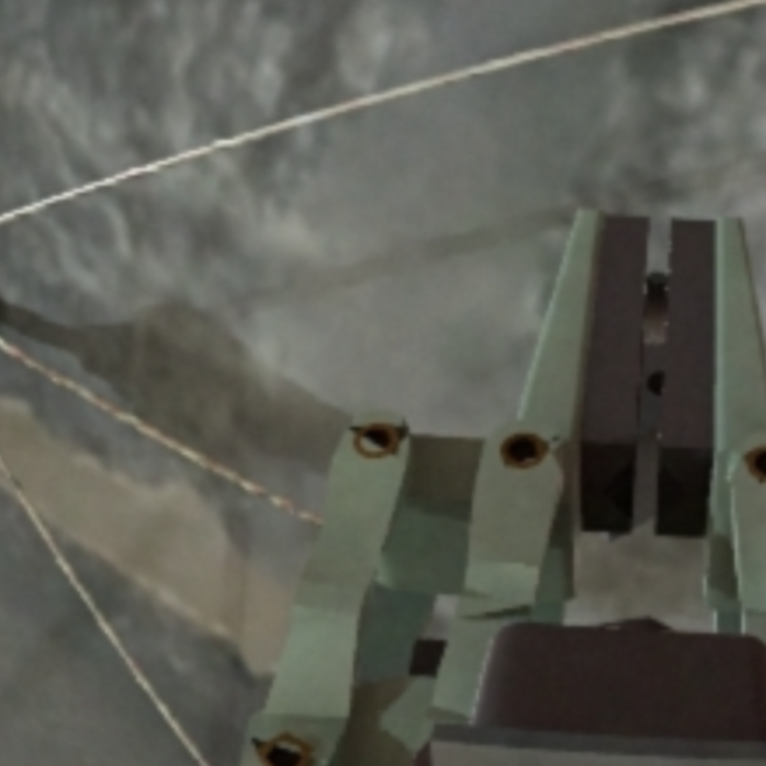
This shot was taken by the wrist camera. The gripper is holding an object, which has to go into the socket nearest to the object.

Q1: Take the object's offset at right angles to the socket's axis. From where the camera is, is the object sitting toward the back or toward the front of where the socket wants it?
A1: front
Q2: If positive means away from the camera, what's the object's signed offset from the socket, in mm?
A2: -4 mm
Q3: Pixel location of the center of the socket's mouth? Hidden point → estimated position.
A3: (664, 383)
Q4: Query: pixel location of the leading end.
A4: (653, 335)
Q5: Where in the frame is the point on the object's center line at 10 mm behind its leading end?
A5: (656, 293)
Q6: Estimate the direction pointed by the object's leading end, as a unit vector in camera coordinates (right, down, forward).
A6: [-0.05, 0.76, 0.65]
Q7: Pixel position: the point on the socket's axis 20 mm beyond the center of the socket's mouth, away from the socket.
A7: (672, 305)
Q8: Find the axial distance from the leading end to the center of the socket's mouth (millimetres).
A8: 16
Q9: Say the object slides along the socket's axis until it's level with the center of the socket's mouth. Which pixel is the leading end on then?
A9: (647, 397)
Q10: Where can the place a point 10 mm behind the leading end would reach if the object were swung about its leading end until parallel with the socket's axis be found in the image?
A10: (657, 293)
